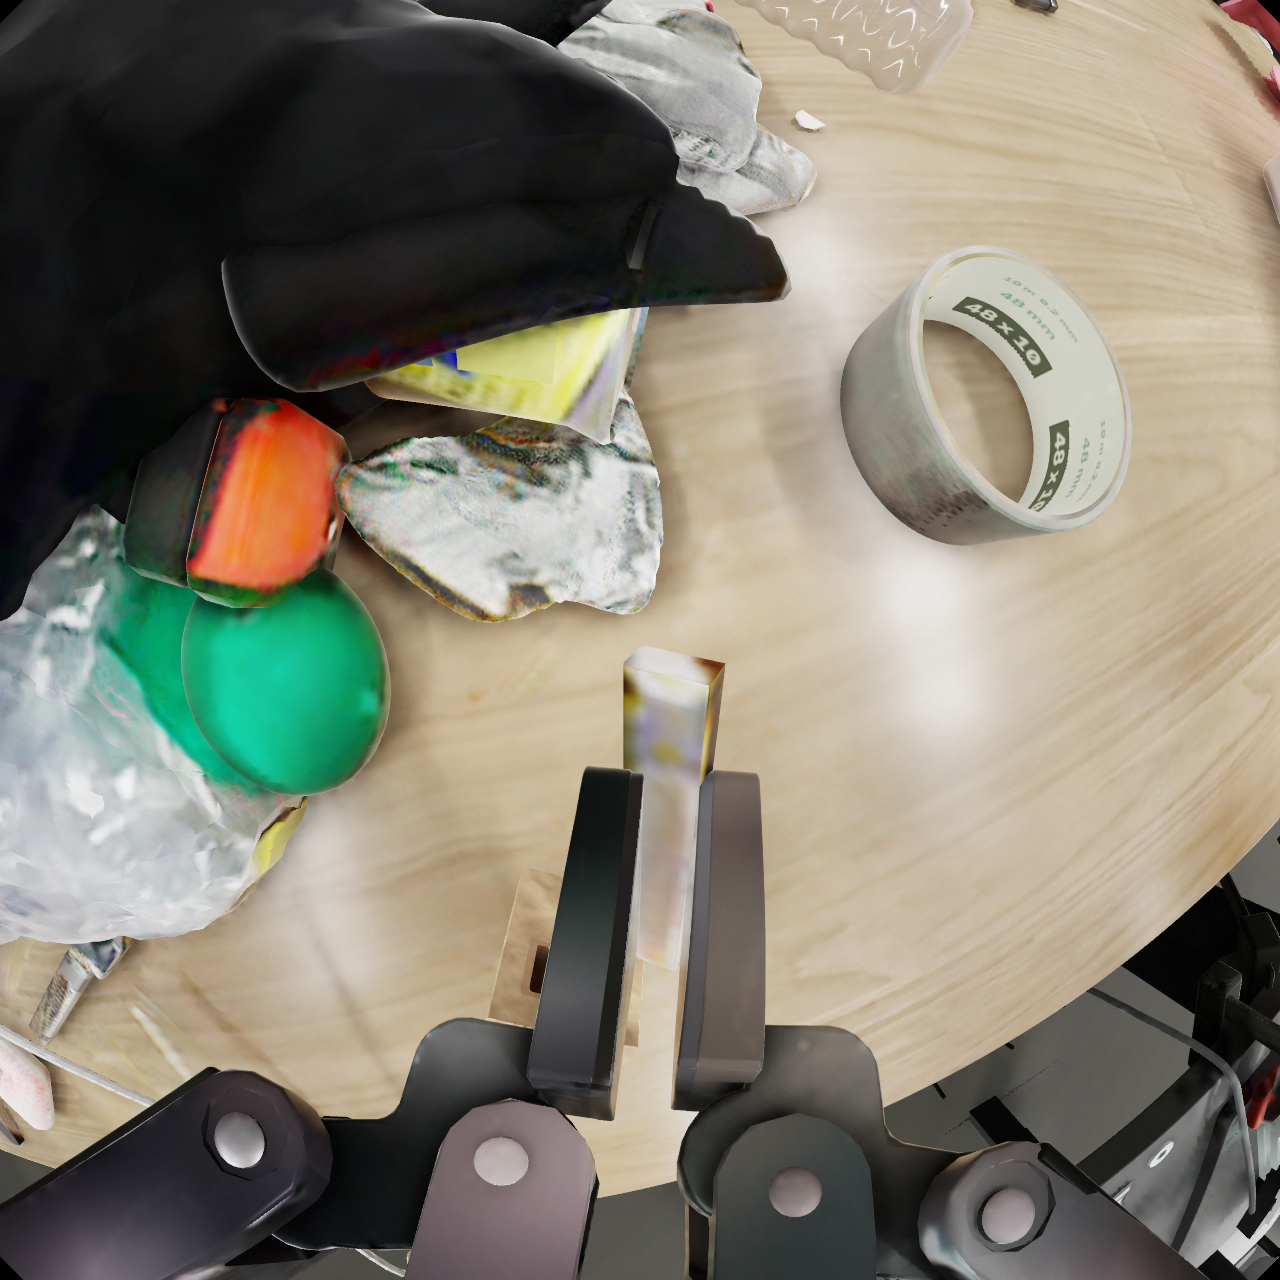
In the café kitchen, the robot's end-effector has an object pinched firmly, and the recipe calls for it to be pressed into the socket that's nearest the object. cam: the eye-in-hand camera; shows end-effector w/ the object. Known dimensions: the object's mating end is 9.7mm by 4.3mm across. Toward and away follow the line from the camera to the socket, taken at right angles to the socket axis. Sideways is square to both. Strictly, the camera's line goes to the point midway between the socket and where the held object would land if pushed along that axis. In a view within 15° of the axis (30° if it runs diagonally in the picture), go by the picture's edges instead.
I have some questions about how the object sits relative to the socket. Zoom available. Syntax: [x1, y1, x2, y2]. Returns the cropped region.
[440, 740, 810, 1110]
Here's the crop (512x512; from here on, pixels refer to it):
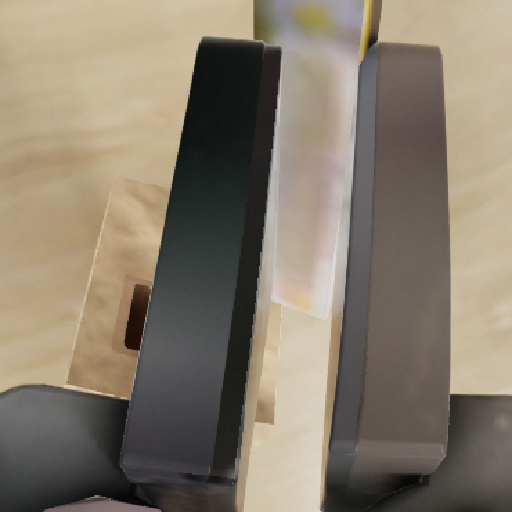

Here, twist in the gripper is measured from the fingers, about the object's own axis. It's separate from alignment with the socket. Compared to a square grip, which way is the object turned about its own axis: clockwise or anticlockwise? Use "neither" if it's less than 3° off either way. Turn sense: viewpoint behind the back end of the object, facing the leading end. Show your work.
Across its leading end, its midline runs from [261, 281] to [332, 311]
Square in the fingers, that would run from [257, 294] to [336, 298]
So it's rolled about 22° clockwise
Final answer: clockwise

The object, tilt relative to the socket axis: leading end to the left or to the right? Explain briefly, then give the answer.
Leading end at [296, 296]
30 mm back along its center line: [305, 137]
If it were straight, that would be at [386, 144]
The difference has a component of 76.5 px to the left
At about 10.71 px/mm, that's 76.5 / 10.71 = 7.1 mm
Its back end leans asin(7.1 / 30) = 14° that way, so its leading end points to the right
Final answer: right

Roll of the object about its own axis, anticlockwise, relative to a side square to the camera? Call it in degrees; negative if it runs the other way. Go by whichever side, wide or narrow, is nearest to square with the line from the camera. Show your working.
Across its leading end, its midline runs from [261, 281] to [332, 311]
Square to the camera, that would run from [257, 294] to [336, 298]
So it's rolled about 23° clockwise
Final answer: -23

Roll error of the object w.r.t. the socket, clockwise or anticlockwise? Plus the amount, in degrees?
23° clockwise
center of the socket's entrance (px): [187, 327]
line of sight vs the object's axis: 30°
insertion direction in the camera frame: [-0.26, 0.82, 0.50]
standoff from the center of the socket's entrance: 13.3 mm
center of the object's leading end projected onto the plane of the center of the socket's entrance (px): [267, 342]
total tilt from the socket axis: 15°
